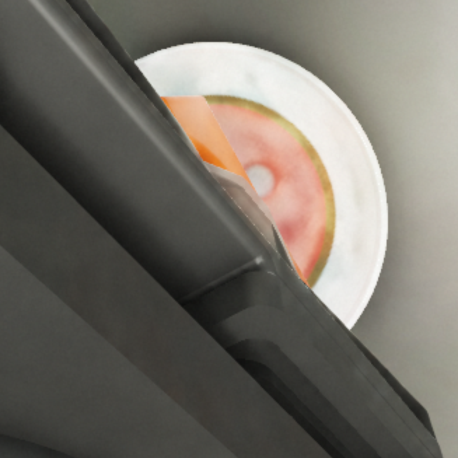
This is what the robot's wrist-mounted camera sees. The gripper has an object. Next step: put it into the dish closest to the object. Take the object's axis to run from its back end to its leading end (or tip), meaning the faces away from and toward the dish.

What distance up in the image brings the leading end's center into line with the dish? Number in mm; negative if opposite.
2.8
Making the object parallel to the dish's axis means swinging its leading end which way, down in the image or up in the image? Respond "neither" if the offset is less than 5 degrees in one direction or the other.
neither
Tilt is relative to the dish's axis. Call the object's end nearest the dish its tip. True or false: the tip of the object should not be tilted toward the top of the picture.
True
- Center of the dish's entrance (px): [208, 218]
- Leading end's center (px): [213, 230]
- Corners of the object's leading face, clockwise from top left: [106, 152], [203, 92], [326, 314], [223, 365]
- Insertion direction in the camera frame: [0.16, 0.00, 0.99]
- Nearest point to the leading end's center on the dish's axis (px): [206, 219]
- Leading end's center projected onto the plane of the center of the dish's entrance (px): [215, 229]
